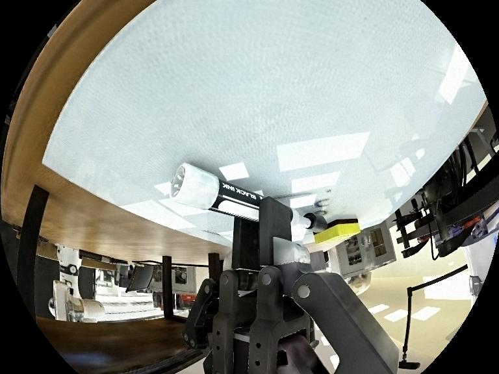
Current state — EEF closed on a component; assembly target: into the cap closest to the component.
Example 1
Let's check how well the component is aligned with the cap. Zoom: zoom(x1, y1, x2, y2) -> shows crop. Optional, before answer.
zoom(240, 180, 340, 280)
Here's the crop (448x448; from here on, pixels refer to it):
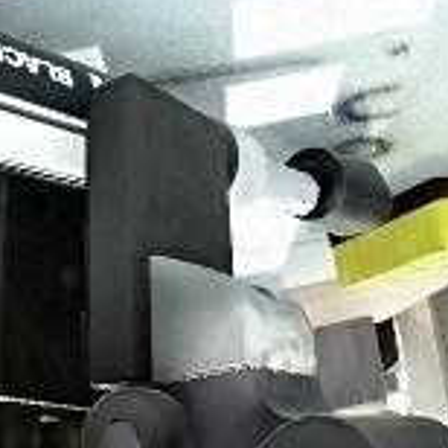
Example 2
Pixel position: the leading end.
(299, 194)
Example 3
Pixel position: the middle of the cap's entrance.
(310, 183)
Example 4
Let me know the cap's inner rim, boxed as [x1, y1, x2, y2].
[289, 159, 332, 208]
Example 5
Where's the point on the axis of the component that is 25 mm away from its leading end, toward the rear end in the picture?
(237, 175)
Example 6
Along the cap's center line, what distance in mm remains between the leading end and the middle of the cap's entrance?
3.0 mm
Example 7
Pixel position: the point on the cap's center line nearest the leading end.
(304, 181)
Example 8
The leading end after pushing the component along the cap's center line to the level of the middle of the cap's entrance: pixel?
(305, 196)
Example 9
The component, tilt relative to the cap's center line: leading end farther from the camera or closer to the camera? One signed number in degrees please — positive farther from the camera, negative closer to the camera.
-1
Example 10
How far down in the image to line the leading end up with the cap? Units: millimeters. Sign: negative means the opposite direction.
-2.7
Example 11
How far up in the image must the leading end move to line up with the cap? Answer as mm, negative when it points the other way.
2.7
